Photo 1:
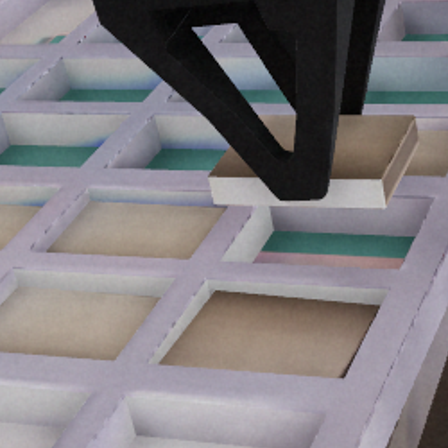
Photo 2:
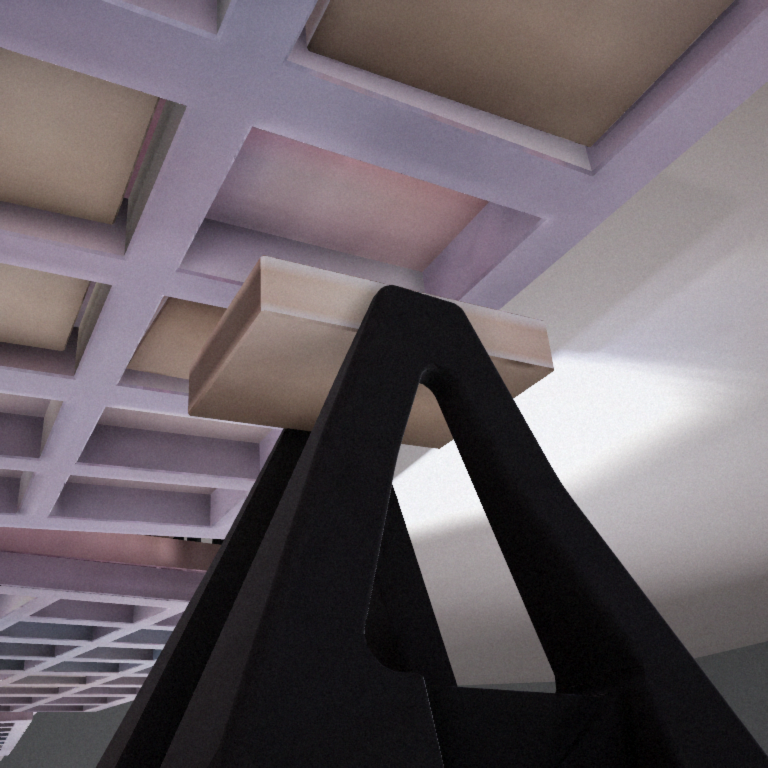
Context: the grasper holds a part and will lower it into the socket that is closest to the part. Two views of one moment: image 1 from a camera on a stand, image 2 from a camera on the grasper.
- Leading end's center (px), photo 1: (318, 174)
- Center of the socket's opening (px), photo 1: (328, 229)
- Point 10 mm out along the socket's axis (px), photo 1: (323, 200)
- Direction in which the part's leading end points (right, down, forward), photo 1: [0.15, 0.86, 0.48]
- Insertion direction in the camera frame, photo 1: [0.14, 0.87, 0.47]
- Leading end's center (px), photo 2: (364, 343)
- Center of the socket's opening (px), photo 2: (357, 244)
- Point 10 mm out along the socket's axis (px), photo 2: (361, 289)
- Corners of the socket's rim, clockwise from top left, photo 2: (251, 126), (544, 217), (429, 325), (176, 270)
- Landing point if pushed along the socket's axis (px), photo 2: (356, 251)
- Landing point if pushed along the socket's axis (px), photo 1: (328, 232)
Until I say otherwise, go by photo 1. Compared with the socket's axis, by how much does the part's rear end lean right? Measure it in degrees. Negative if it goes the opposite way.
-1
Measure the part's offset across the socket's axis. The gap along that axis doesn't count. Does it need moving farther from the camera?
Yes.
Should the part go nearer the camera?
No
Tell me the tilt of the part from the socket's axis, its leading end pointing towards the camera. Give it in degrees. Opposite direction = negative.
-1
